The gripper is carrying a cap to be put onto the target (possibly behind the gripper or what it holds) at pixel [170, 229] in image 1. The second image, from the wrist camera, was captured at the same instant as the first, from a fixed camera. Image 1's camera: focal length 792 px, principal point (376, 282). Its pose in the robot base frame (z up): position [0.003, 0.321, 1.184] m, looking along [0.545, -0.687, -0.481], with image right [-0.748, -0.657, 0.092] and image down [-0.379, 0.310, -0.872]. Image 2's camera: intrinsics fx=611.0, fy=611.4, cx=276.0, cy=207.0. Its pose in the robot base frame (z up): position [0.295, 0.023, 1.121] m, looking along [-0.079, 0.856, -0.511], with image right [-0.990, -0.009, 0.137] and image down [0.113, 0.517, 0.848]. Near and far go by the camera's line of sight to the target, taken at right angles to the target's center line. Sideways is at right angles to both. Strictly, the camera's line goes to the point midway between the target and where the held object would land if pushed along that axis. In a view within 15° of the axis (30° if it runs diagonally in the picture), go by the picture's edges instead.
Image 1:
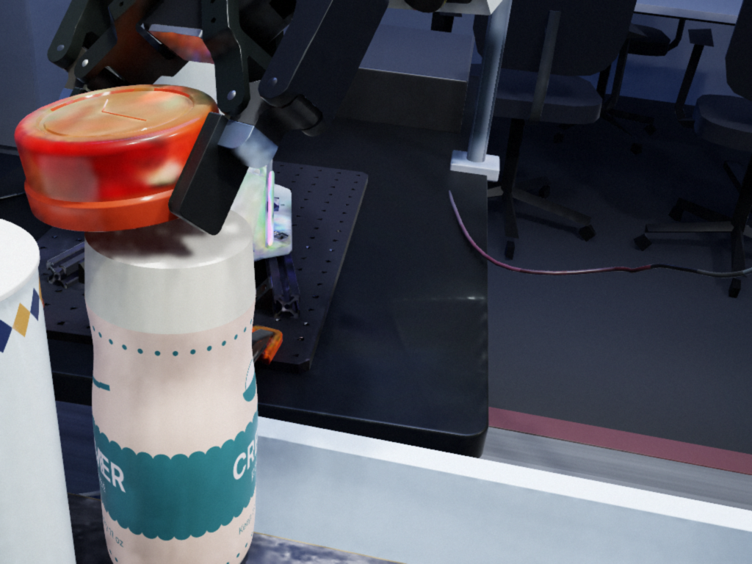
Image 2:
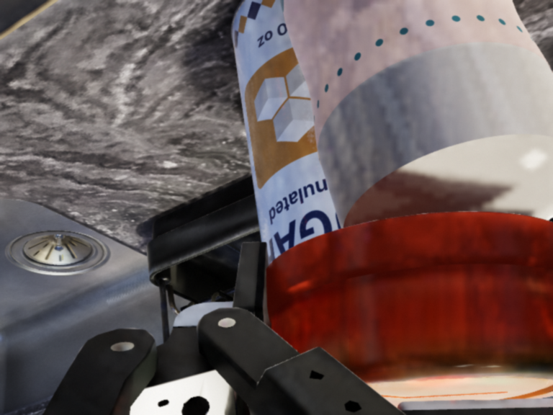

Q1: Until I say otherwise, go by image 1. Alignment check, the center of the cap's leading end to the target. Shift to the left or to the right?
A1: Right
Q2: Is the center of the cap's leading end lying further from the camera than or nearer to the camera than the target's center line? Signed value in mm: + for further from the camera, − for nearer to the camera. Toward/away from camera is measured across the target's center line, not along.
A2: 10.0
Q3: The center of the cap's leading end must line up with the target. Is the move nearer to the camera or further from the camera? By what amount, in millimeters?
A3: 10.0 mm nearer
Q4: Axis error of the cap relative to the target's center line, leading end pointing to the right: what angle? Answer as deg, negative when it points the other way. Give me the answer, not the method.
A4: 8
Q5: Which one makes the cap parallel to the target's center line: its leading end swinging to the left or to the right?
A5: Left
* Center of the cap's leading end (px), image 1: (135, 188)
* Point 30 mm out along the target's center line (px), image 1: (167, 155)
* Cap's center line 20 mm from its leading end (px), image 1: (124, 138)
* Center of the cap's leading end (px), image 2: (414, 270)
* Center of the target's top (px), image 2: (461, 210)
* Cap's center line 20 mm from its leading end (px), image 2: (425, 350)
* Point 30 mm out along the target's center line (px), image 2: (499, 320)
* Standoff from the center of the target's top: 13.0 mm
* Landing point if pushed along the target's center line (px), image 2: (402, 226)
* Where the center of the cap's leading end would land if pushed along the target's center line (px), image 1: (137, 219)
